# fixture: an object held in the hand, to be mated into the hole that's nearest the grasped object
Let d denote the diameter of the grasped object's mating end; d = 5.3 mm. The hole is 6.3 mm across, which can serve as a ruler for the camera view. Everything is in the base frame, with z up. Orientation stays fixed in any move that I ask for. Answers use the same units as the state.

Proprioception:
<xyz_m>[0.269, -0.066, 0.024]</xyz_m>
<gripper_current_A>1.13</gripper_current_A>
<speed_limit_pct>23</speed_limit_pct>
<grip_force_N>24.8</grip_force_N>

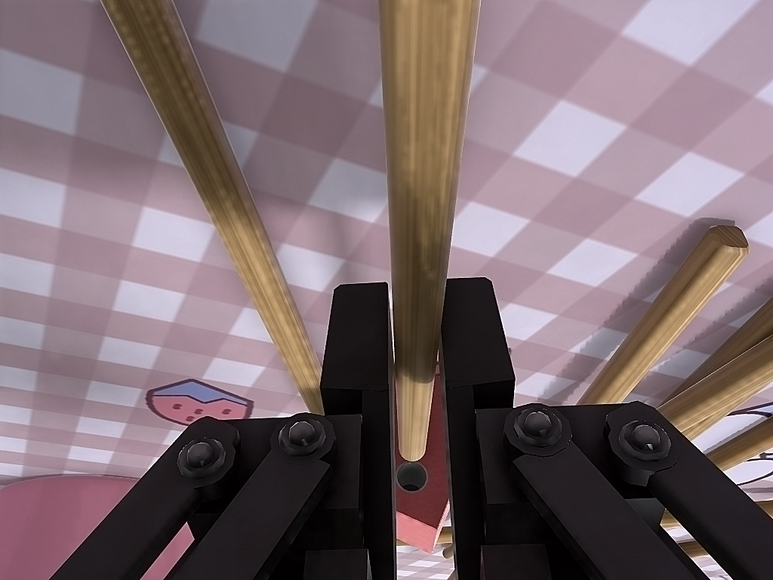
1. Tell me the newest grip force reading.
24.8 N

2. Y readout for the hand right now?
-0.066 m
